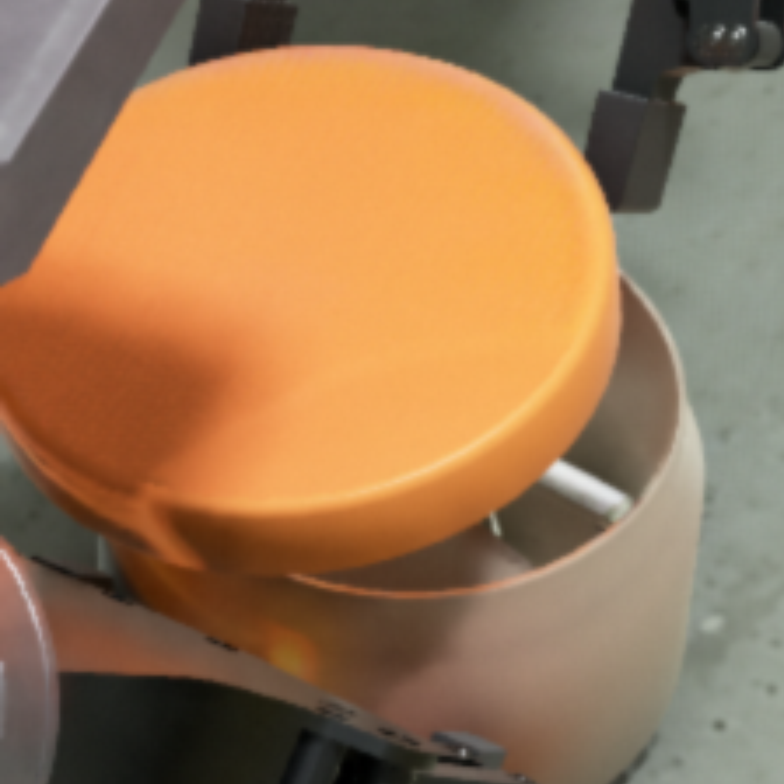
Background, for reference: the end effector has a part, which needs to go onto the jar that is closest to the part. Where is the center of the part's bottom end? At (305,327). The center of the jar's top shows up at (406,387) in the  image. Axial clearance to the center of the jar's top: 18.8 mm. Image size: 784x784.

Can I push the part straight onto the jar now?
No. Tilt the part's back end 8° right, pivoting on its bottom. Shift the part 14.7 mm right and 6.5 mm farther from the camera. Then slide it straight on.

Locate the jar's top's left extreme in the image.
(117,378)

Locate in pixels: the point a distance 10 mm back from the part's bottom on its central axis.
(296,280)

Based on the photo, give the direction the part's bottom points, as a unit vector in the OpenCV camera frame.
[0.01, 0.64, 0.77]

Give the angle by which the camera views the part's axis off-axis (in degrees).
43

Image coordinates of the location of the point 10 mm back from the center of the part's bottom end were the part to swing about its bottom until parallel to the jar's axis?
(306,278)

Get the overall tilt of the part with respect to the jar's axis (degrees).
8
